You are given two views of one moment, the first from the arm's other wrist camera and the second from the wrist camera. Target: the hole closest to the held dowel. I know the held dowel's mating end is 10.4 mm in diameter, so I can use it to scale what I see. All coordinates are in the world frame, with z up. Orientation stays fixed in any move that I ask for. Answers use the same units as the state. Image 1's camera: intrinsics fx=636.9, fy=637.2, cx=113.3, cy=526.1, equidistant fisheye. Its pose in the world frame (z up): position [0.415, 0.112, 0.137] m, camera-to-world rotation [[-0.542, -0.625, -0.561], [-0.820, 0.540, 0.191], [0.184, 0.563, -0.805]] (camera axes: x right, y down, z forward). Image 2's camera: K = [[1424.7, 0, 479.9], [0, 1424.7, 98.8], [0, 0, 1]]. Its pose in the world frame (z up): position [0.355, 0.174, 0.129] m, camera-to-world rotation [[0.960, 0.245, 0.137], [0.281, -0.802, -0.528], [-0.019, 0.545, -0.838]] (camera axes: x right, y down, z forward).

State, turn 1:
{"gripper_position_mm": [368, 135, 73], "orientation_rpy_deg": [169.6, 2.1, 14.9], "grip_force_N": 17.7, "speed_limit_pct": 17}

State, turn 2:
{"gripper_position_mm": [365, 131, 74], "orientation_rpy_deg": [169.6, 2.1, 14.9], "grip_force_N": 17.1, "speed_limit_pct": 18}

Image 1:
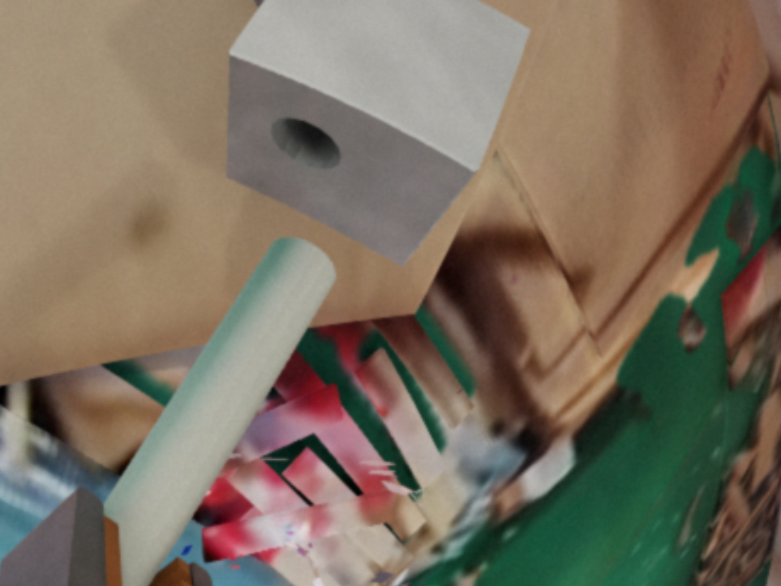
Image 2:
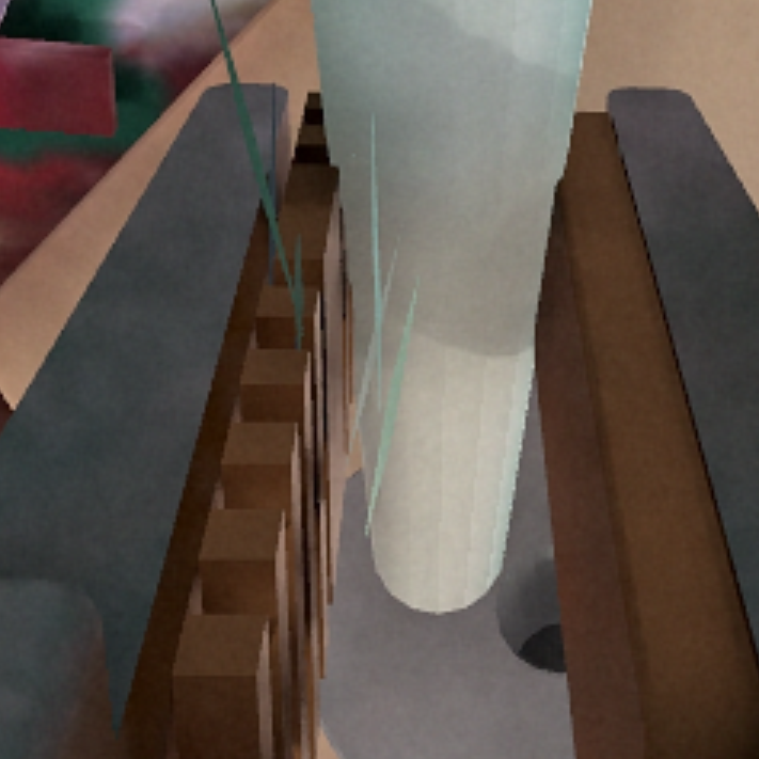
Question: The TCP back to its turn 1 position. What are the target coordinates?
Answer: [368, 135, 73]
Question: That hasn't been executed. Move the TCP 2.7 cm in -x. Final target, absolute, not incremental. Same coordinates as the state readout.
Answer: [338, 131, 74]
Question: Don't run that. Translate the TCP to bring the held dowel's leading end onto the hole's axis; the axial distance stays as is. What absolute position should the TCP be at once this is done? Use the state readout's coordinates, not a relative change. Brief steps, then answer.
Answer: Now at [365, 131, 74]
Move by [9, 3, 0]
x: 365 + 9 = 374
y: 131 + 3 = 134
z: 74 + 0 = 74
So: [374, 134, 74]
